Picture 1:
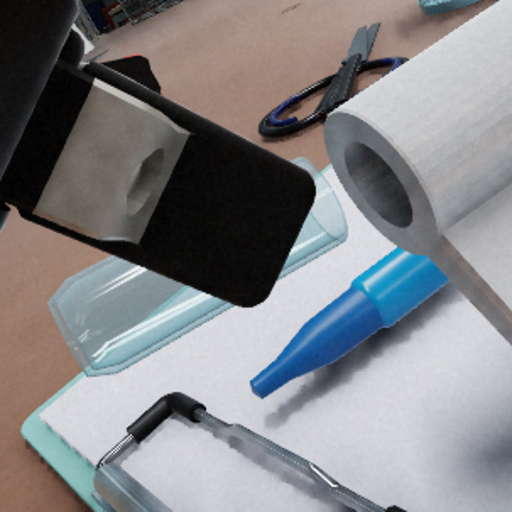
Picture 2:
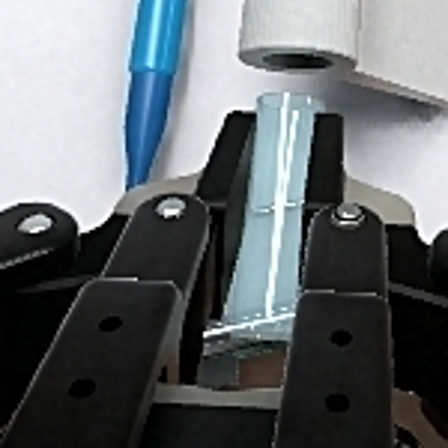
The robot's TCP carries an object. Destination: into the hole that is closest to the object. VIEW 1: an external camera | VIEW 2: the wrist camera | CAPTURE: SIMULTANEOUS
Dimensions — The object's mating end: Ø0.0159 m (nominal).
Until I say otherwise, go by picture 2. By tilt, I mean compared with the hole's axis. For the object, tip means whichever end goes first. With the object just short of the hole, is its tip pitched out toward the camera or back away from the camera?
Back away from the camera

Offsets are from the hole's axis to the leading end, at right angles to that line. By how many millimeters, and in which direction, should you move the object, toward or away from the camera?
3.3 mm away from the camera

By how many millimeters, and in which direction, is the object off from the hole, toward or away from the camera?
3.3 mm toward the camera

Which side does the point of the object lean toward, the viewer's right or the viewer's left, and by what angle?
The viewer's right, 1.5°

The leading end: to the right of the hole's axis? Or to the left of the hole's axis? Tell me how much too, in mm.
Left, 0.7 mm
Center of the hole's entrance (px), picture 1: [377, 185]
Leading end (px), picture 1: [319, 200]
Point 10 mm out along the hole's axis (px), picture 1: [329, 218]
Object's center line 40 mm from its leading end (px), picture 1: [97, 322]
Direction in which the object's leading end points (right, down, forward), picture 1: [0.86, -0.46, 0.20]
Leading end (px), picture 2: [291, 102]
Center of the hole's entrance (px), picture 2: [297, 61]
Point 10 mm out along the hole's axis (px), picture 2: [294, 105]
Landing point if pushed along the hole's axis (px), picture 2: [295, 58]
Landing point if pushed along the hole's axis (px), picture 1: [367, 167]

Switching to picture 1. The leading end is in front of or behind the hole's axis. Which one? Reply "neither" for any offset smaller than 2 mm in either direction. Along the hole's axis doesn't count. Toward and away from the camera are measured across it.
neither
